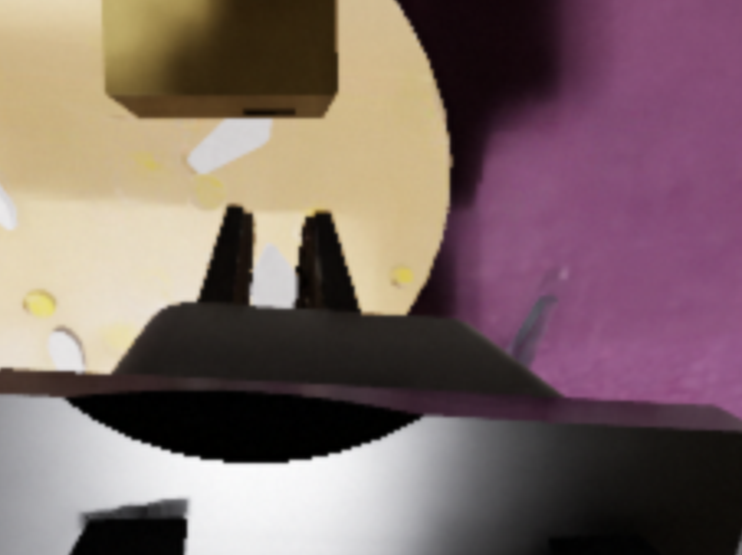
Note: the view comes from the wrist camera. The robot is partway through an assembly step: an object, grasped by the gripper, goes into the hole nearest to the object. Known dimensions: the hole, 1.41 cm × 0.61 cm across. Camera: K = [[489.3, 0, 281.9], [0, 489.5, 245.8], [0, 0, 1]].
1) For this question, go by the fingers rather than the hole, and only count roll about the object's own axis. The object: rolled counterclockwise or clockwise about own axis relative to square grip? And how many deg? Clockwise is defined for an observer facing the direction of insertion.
Can't tell exactly from this view: probably between 34° clockwise and 1° clockwise. I'd look again from closer, or from another side.

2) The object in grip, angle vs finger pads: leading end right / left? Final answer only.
left

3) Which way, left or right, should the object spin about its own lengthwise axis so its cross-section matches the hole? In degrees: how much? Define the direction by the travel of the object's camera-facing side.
Can't tell exactly from this view: probably between 31° left and 2° right. A closer look or another angle would help.

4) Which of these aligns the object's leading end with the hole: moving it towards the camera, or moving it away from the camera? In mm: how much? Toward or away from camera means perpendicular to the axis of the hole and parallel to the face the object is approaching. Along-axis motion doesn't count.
Unclear from this view: probably between 1.0 mm away and 19.0 mm away. I'd look again from closer, or from another side.
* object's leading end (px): [270, 243]
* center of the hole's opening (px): [269, 112]
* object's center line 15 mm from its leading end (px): [273, 301]
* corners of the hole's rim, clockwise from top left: [242, 109], [297, 109], [295, 114], [244, 114]
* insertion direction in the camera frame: [-0.01, -1.00, -0.06]
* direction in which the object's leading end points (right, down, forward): [-0.04, -1.00, -0.09]
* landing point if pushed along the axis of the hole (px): [268, 104]
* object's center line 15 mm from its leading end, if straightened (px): [271, 302]
